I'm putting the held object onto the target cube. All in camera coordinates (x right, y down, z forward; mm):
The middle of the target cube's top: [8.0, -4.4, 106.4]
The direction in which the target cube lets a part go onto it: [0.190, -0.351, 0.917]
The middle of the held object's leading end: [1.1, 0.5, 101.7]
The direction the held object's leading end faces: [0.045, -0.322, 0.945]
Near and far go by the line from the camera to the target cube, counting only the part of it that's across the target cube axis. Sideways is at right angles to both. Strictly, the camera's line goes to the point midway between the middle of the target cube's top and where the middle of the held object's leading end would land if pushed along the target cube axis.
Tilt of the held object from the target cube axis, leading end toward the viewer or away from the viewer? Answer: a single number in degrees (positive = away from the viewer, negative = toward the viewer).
5
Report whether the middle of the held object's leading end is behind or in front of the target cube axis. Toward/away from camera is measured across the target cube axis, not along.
behind
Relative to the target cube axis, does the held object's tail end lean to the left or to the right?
right
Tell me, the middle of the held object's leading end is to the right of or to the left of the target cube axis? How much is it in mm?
4.1 mm left
